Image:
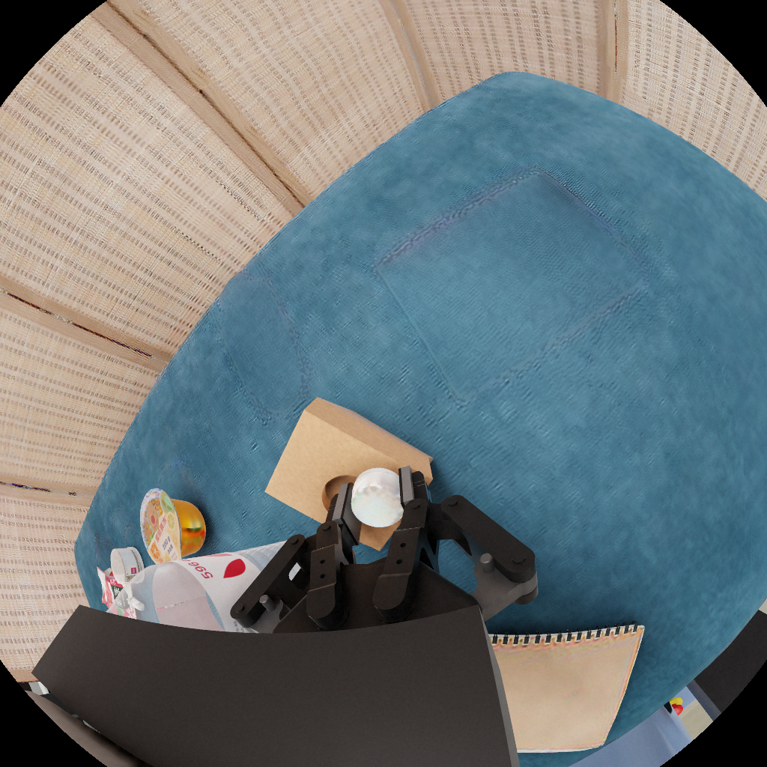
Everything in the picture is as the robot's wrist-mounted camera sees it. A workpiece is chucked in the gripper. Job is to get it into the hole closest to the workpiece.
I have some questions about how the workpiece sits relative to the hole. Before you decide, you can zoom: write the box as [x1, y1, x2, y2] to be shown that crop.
[300, 400, 490, 590]
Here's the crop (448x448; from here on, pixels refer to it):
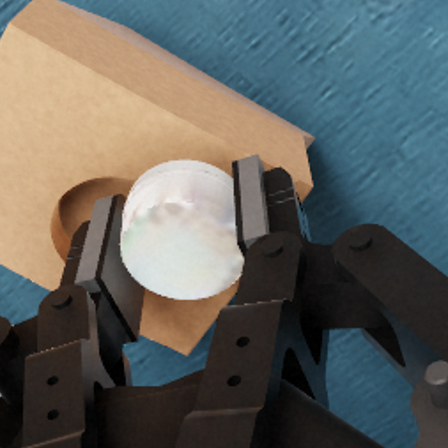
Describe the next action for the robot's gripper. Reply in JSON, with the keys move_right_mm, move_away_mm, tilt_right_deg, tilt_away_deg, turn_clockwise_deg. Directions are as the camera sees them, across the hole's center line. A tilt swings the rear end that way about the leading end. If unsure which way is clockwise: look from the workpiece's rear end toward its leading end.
{"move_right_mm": -17.1, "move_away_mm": 17.8, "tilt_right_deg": -2, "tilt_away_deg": -2, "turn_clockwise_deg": 0}
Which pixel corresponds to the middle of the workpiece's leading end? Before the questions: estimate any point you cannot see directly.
(187, 210)
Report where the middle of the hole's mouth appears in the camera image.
(117, 235)
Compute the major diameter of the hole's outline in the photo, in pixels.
137 px
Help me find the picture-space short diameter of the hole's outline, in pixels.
110 px
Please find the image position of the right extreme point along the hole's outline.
(184, 249)
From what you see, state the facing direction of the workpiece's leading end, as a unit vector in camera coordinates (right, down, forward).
[0.03, -0.24, 0.97]
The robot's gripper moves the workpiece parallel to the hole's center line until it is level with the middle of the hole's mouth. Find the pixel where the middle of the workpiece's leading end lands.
(188, 195)
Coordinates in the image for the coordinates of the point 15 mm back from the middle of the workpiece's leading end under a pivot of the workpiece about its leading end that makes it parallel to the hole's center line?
(183, 240)
